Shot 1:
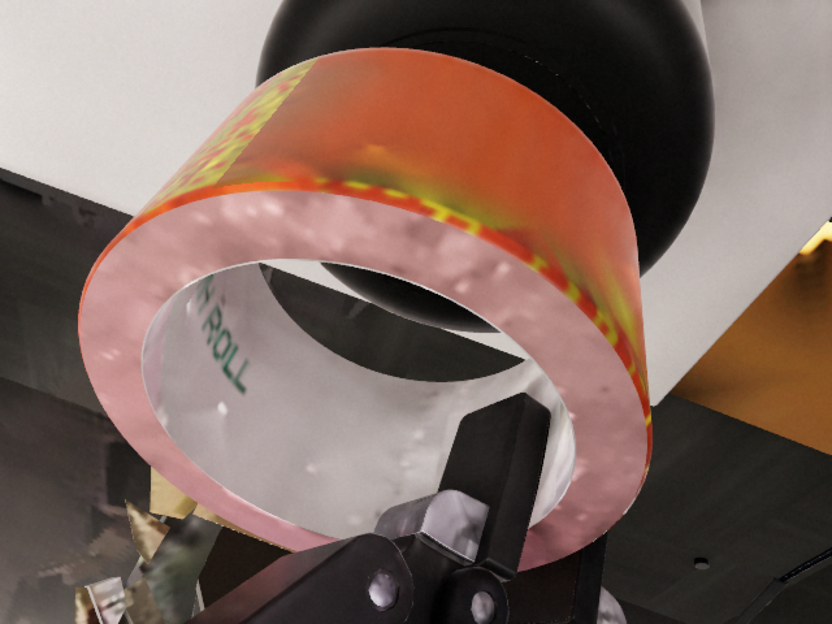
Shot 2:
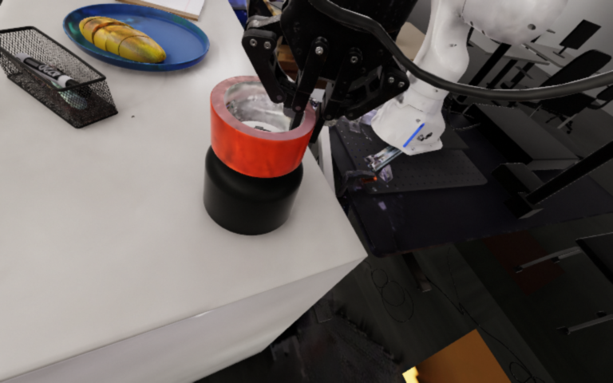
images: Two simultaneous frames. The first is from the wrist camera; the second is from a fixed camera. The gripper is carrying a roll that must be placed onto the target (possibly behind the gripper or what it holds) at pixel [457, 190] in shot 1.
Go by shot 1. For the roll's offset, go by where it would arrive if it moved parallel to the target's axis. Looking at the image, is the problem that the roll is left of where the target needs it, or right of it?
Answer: It's left of it.
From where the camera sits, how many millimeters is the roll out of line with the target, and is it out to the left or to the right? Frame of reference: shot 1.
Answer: 5.1 mm, to the left
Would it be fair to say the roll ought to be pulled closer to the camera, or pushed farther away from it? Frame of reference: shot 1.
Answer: pulled
